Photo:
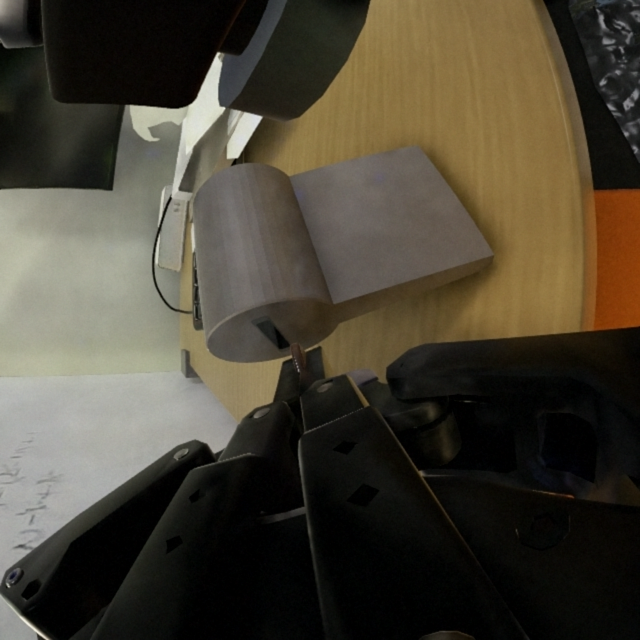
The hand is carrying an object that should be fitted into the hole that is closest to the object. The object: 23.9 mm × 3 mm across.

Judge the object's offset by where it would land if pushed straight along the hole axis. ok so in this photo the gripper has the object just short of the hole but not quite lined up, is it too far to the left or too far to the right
too far to the right
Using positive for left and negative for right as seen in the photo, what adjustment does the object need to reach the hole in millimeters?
+6.9 mm
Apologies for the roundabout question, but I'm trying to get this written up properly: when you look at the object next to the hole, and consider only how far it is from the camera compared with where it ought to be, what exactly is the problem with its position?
It's too far from the camera
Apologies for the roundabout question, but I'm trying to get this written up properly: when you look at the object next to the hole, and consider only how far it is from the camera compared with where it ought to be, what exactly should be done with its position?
Move it closer to the camera
